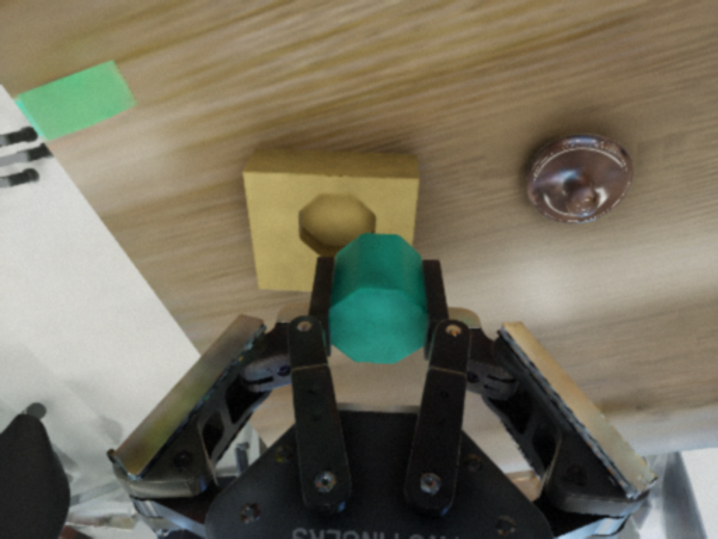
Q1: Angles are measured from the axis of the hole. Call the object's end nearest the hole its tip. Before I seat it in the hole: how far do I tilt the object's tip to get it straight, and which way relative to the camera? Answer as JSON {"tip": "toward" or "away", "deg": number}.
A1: {"tip": "toward", "deg": 3}

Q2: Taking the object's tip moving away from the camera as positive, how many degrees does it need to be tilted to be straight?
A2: -3°

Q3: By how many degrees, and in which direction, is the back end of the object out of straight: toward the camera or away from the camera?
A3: 3°, toward the camera

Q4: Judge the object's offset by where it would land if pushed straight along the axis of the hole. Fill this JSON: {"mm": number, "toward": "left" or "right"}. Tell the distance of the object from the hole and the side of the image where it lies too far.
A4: {"mm": 21, "toward": "right"}

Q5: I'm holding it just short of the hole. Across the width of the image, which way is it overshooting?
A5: To the right.

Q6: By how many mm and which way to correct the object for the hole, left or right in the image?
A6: 21 mm left
